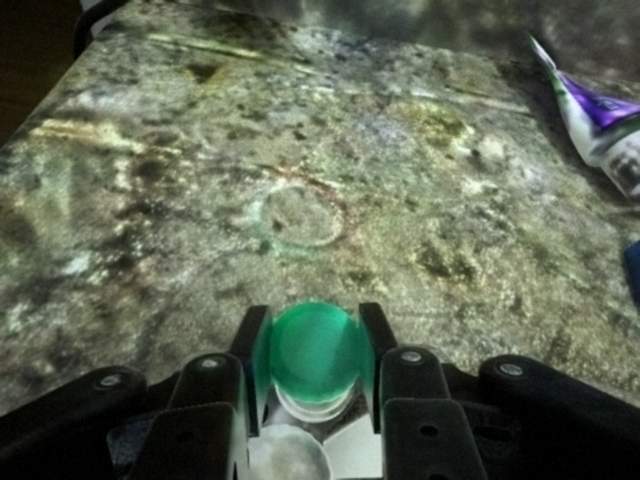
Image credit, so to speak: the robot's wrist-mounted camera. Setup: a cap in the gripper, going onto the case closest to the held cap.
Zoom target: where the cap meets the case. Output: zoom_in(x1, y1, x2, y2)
zoom_in(200, 230, 400, 430)
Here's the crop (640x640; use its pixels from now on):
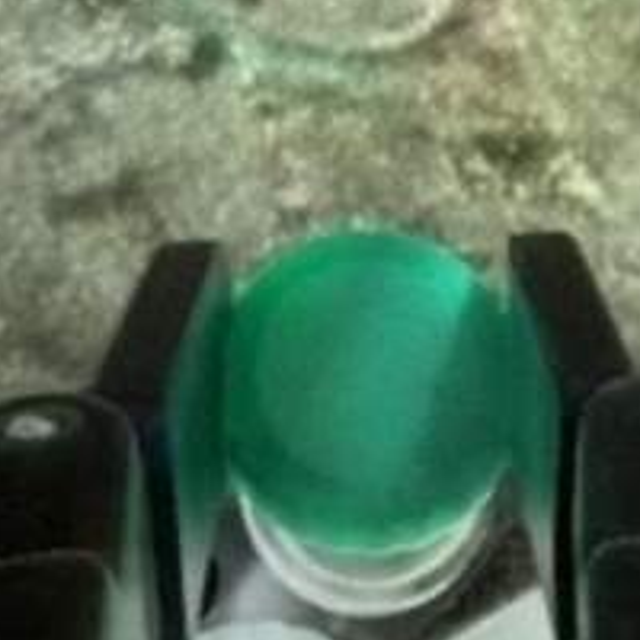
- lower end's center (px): (366, 394)
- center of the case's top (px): (373, 462)
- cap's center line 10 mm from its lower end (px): (367, 367)
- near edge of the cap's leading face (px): (313, 551)
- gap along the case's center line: 4.1 mm
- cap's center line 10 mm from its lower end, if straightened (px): (377, 360)
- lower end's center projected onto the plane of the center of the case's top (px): (362, 407)

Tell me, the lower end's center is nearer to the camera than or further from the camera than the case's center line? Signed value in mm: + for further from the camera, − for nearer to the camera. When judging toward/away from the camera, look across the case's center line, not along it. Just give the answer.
5.1

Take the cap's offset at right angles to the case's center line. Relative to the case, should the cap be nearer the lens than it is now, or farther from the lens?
Nearer

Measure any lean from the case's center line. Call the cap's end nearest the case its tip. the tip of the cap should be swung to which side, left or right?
left

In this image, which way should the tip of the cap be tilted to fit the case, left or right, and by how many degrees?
Left, 4 degrees

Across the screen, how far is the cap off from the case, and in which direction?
2.9 mm to the left

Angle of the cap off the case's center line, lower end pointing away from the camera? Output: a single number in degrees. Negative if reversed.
5

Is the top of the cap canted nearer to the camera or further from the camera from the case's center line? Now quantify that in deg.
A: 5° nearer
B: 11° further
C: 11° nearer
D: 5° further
A
